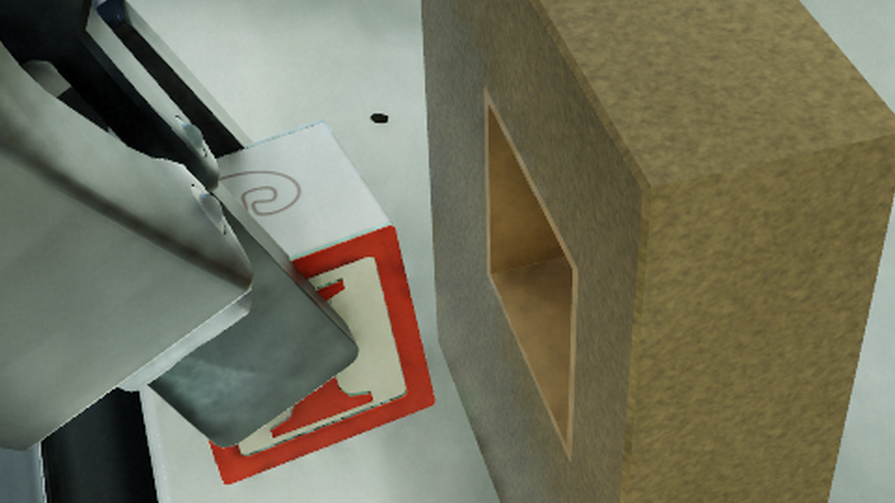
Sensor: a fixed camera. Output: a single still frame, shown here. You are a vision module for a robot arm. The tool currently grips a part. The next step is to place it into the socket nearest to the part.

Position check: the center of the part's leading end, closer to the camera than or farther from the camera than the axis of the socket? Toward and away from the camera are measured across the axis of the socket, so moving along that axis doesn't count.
Farther
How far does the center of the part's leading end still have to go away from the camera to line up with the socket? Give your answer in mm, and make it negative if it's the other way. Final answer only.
-16
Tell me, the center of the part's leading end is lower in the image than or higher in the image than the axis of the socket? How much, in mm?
Higher, 6 mm
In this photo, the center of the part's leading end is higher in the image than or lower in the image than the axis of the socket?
Higher
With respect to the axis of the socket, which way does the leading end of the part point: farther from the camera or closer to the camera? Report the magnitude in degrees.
Farther, 1°
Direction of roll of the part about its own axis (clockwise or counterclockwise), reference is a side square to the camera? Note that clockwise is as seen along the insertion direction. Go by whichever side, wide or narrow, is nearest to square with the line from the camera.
Clockwise
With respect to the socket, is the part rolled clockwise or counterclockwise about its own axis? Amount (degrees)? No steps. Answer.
Counterclockwise, 10°
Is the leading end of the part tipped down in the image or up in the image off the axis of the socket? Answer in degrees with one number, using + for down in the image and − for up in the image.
-8
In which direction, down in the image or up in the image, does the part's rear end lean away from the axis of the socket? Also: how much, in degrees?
Down, 8°
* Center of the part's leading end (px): (379, 257)
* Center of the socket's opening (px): (527, 272)
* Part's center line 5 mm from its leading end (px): (345, 270)
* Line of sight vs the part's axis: 81°
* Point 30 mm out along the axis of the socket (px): (293, 326)
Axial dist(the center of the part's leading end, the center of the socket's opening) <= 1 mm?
No
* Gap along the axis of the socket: 16 mm
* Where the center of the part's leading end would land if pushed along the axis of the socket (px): (491, 232)
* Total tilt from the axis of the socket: 8°
